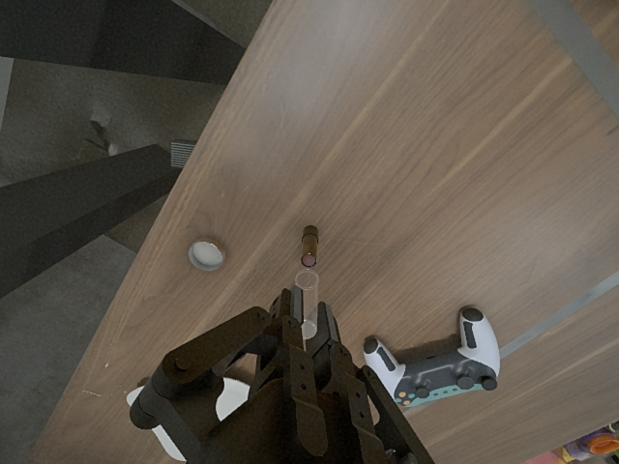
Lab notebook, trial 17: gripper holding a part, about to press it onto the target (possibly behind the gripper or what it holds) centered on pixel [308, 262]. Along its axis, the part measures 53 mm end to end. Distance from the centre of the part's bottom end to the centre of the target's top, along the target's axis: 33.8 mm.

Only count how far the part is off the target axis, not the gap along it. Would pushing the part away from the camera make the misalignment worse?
No
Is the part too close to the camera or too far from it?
Too close
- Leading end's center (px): (307, 278)
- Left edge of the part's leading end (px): (295, 277)
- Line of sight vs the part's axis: 36°
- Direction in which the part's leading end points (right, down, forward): [0.04, -0.45, 0.89]
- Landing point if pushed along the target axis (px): (308, 256)
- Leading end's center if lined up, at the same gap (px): (307, 285)
